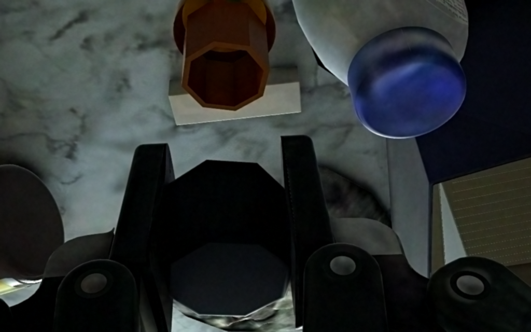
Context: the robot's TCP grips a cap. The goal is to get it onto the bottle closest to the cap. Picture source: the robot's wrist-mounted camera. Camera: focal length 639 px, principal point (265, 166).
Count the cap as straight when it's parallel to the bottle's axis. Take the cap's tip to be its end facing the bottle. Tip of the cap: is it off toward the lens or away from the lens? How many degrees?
Away from the lens, 4°
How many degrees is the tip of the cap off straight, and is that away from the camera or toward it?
4°, away from the camera
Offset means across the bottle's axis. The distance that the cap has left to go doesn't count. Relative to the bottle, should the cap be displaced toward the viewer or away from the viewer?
Toward the viewer
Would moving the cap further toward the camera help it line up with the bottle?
Yes
